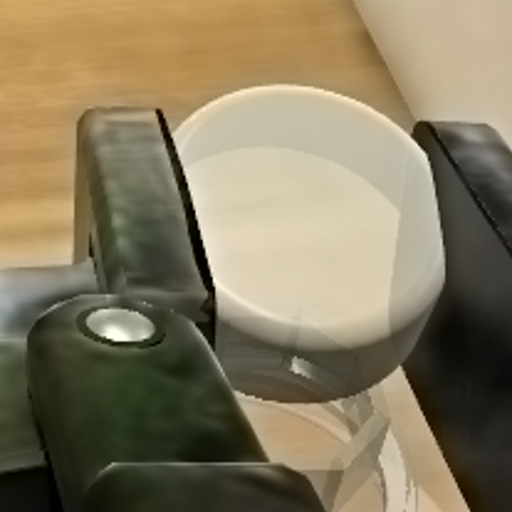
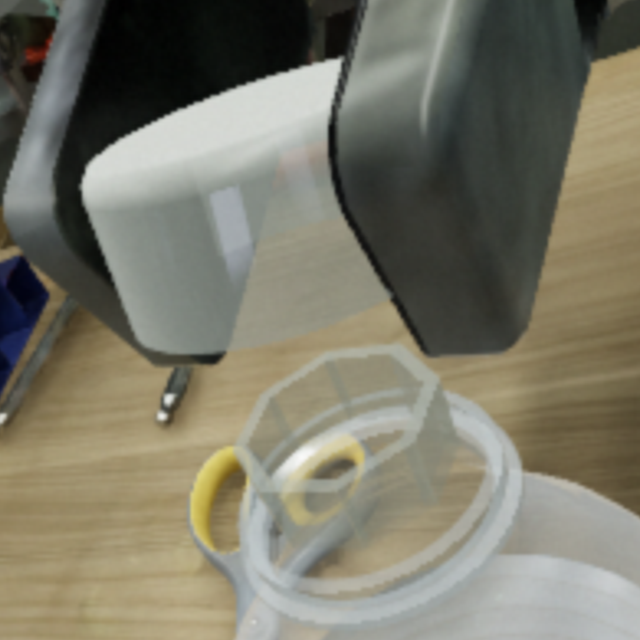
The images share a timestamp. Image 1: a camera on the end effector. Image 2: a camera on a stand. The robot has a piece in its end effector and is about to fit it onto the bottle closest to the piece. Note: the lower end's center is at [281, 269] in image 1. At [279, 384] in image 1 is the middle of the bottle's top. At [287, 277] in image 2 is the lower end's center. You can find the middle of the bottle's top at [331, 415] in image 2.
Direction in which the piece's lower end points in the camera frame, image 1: [0.01, 0.62, 0.79]
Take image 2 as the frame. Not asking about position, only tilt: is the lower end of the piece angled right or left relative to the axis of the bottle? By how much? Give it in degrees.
Left, 9°
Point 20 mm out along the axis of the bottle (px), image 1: [317, 234]
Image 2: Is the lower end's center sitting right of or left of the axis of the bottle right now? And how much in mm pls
Right, 1 mm
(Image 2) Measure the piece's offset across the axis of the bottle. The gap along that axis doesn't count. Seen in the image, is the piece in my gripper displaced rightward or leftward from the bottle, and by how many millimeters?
Rightward, 1 mm
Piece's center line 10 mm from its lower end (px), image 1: [301, 210]
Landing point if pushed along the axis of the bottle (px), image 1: [256, 377]
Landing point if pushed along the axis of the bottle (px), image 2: [348, 420]
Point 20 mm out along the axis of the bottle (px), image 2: [239, 210]
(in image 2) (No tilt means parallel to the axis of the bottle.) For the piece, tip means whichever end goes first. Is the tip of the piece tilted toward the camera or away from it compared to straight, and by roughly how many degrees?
Toward the camera, 10°
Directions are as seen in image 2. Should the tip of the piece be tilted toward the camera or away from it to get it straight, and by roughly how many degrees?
Away from the camera, 10°
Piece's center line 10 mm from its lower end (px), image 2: [249, 132]
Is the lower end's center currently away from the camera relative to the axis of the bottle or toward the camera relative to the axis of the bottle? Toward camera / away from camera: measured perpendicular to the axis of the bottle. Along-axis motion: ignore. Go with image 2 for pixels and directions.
Toward
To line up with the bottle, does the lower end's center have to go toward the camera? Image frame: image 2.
No
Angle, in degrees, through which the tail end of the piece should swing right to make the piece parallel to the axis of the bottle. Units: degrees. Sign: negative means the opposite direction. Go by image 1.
-3
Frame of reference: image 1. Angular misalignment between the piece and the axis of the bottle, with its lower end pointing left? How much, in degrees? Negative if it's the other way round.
3
